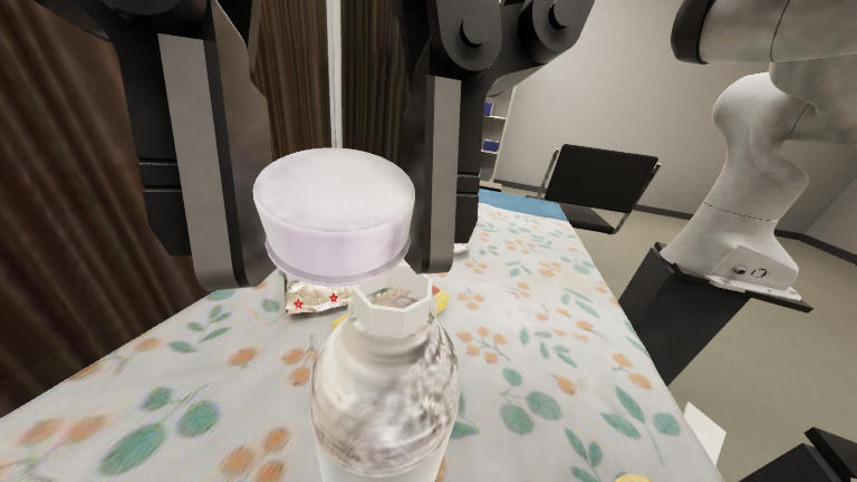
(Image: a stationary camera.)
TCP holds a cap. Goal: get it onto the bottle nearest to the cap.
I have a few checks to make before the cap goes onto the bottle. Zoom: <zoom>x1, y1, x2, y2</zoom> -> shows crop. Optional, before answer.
<zoom>80, 82, 480, 482</zoom>
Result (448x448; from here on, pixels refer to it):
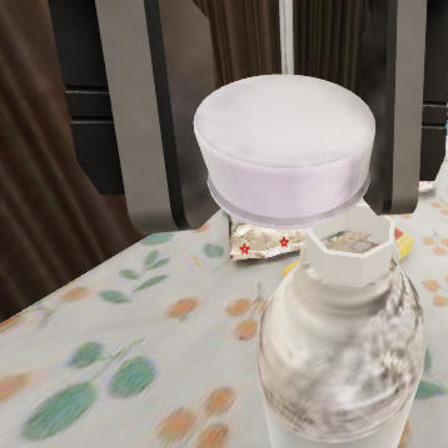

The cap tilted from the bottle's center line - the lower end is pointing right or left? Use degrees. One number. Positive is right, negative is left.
-1.1

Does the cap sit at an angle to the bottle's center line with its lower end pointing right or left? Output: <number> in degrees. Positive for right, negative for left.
-1.1

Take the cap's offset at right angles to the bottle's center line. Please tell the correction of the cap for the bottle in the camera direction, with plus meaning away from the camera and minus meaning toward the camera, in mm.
+10 mm

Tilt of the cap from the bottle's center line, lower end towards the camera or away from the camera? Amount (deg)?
away, 15.6°
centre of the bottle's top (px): (352, 225)
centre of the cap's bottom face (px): (295, 168)
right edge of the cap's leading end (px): (370, 171)
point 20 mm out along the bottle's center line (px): (357, 163)
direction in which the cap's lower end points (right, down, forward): [-0.18, 0.71, 0.68]
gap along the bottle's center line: 23 mm
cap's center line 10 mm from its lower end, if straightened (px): (293, 122)
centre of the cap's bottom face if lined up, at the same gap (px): (357, 151)
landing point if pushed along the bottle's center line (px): (299, 251)
